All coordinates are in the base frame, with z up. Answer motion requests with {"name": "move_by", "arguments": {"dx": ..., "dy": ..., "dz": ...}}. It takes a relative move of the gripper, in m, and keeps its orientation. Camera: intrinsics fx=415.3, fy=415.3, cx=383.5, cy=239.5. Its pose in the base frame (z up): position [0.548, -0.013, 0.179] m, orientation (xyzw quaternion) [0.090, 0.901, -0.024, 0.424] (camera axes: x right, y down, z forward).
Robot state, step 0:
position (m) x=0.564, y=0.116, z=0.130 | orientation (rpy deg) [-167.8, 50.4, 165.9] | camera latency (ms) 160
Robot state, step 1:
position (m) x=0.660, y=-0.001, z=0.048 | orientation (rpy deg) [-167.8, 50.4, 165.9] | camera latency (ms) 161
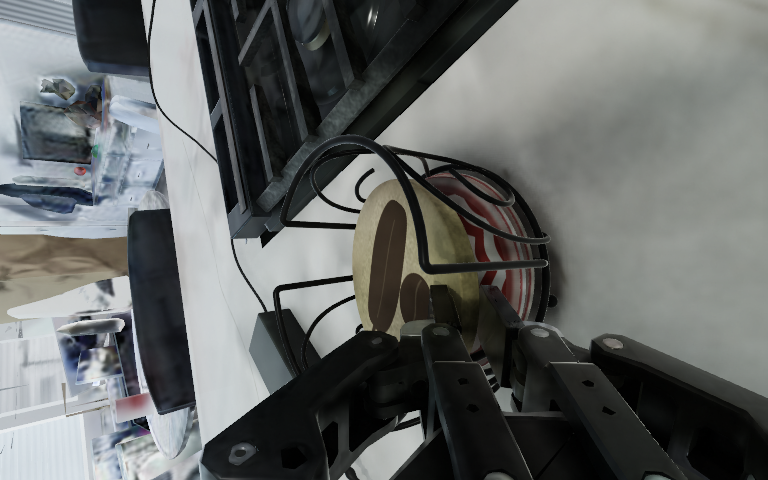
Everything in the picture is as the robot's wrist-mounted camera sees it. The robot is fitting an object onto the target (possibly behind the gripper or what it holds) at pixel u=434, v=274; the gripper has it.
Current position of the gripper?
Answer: x=0.660, y=-0.001, z=0.048
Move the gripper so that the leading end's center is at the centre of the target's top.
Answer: {"name": "move_by", "arguments": {"dx": 0.000, "dy": -0.001, "dz": -0.017}}
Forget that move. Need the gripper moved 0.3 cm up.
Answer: {"name": "move_by", "arguments": {"dx": 0.000, "dy": 0.000, "dz": 0.003}}
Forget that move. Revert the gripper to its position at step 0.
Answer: {"name": "move_by", "arguments": {"dx": -0.096, "dy": 0.117, "dz": 0.082}}
